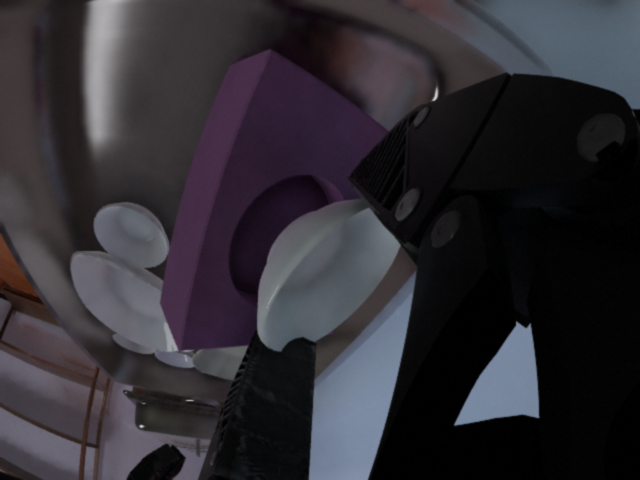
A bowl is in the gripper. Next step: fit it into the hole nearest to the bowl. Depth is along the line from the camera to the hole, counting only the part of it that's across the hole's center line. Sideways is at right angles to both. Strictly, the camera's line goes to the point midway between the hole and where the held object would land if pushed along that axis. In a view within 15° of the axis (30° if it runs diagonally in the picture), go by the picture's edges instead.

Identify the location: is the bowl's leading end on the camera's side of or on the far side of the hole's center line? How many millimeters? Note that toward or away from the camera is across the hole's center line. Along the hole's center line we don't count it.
3 mm to the camera's side

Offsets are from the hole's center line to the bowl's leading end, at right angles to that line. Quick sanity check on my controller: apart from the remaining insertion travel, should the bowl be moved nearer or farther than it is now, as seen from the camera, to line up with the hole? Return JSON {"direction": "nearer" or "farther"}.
{"direction": "farther"}

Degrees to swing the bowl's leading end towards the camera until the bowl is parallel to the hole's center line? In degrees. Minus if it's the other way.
-12

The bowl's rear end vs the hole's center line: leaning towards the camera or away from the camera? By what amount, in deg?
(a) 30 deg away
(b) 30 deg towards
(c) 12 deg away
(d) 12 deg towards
c

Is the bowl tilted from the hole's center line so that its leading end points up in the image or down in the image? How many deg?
9 deg up

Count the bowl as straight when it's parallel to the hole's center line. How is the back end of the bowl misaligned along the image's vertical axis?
Tilted down
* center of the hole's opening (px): (297, 247)
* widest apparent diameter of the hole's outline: 146 px
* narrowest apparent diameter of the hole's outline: 107 px
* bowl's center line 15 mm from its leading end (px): (327, 270)
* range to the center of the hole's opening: 12.0 cm
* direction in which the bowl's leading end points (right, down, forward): [-0.65, -0.56, 0.51]
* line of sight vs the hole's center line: 44 deg
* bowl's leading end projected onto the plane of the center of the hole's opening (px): (294, 242)
